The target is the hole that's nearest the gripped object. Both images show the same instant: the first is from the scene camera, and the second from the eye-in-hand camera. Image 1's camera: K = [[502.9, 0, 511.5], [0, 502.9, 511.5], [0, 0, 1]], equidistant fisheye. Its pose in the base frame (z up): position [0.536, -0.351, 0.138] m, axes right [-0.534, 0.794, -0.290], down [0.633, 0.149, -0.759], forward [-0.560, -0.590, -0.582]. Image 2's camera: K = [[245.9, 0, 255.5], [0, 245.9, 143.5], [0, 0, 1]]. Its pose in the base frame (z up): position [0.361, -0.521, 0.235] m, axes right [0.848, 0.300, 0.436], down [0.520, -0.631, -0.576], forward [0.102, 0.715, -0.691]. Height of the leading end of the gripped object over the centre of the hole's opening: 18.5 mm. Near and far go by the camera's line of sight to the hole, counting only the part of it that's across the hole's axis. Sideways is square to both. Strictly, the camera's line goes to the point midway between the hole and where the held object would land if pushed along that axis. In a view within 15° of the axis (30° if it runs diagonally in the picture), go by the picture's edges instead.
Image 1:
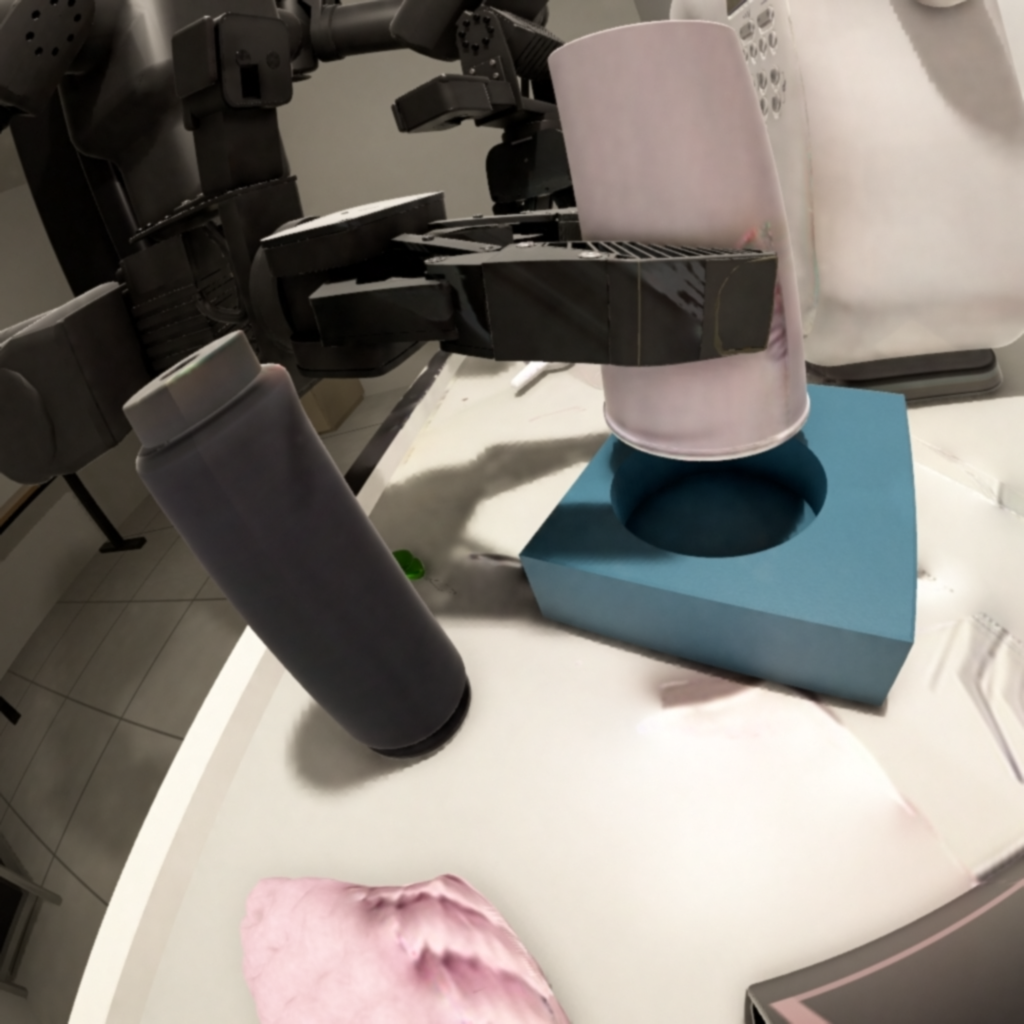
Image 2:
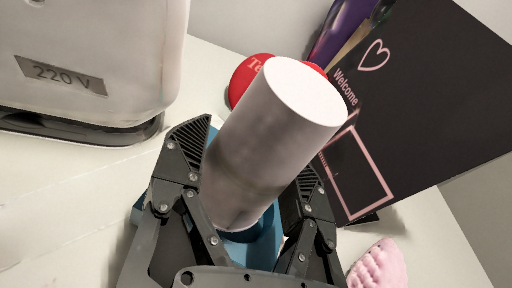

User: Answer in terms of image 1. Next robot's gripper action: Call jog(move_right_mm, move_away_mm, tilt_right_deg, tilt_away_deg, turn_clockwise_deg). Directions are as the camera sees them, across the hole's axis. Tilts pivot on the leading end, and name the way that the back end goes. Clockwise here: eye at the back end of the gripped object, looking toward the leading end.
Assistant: jog(1.9, -19.8, -2, 0, 0)
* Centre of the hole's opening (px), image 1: [718, 478]
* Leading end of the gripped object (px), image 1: [706, 403]
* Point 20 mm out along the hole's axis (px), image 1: [714, 428]
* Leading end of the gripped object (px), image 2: [227, 190]
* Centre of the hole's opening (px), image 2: [240, 202]
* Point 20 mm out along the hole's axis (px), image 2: [248, 193]
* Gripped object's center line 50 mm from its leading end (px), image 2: [251, 158]
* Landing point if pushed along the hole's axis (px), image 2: [220, 199]
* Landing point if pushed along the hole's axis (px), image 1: [710, 446]
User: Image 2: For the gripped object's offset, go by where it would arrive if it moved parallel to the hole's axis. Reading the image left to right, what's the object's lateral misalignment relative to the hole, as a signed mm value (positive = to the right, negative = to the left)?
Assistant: -16 mm
